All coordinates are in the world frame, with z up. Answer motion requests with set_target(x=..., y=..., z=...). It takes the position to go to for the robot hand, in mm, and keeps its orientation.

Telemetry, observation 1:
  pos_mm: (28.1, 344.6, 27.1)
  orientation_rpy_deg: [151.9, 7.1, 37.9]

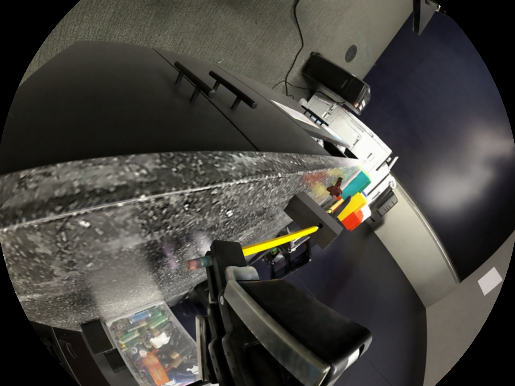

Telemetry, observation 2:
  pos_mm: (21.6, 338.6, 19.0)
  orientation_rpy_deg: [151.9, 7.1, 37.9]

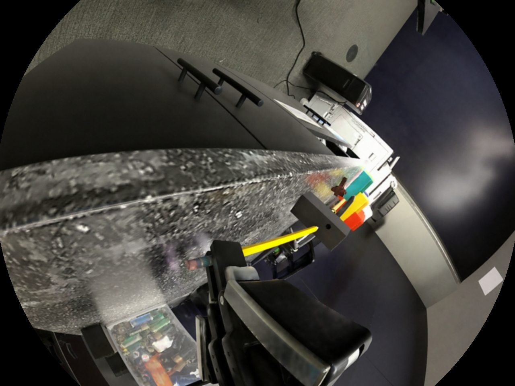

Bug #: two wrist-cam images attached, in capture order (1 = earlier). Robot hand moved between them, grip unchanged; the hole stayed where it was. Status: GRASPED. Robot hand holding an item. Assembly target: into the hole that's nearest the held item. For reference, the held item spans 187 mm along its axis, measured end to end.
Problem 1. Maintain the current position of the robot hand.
set_target(x=21.6, y=338.6, z=19.0)
